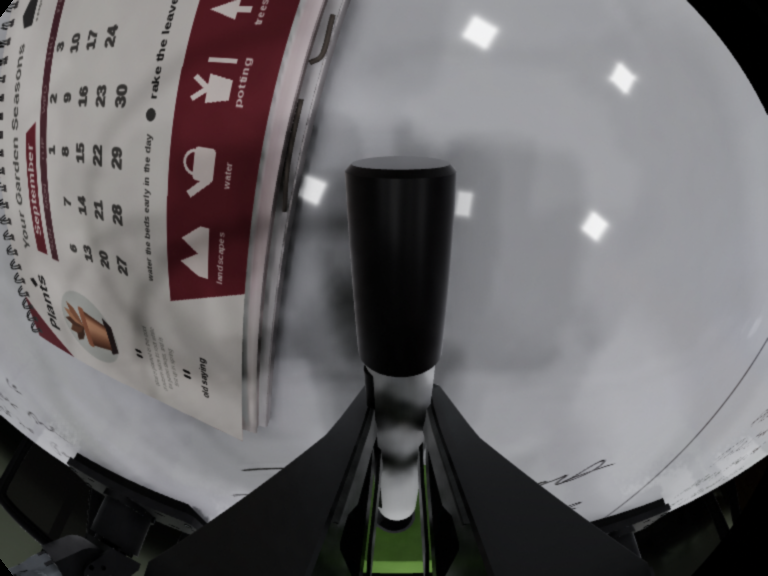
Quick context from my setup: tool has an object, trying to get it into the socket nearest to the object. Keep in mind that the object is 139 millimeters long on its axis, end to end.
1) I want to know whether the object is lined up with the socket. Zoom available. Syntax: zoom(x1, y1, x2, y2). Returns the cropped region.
zoom(320, 410, 460, 550)
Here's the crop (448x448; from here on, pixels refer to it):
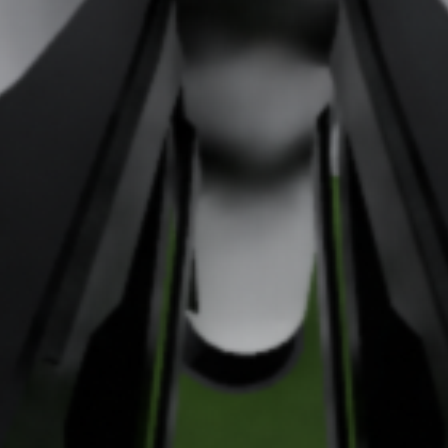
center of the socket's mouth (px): (235, 336)
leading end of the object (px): (246, 304)
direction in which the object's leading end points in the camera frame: [0.02, 0.86, 0.50]
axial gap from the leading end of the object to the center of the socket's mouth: 14.0 mm
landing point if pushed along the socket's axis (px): (245, 335)
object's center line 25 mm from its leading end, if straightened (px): (247, 233)

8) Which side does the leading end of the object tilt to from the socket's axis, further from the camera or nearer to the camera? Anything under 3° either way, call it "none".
none
